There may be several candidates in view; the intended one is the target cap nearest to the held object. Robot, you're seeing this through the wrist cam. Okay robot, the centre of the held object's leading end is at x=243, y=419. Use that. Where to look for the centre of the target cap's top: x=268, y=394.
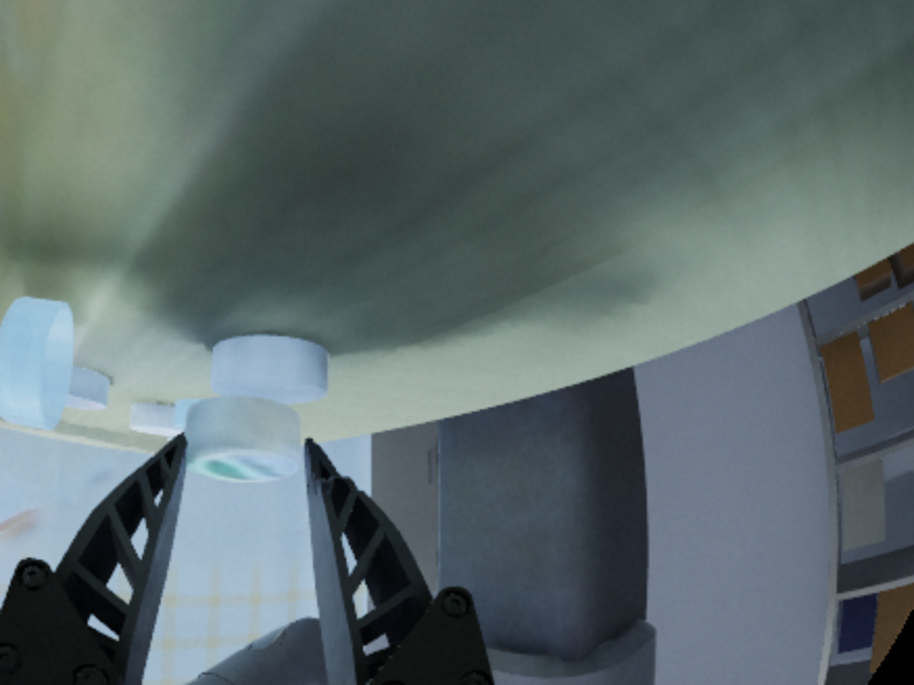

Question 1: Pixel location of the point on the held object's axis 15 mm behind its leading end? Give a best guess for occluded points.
x=240, y=468
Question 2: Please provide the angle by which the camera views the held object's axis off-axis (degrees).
68 degrees
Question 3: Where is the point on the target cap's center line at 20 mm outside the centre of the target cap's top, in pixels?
x=265, y=463
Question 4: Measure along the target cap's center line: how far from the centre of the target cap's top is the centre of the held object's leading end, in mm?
7.6 mm
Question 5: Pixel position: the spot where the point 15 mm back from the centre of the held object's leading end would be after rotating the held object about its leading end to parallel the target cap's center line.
x=240, y=470
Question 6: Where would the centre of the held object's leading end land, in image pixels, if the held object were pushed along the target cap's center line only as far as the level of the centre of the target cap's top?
x=244, y=393
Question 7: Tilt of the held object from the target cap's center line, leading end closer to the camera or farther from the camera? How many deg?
Farther, 14 degrees
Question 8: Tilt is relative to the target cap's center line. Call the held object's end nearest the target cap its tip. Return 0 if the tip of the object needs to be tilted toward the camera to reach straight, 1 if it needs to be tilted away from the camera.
0
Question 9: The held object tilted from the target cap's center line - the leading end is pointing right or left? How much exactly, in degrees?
Left, 1 degree
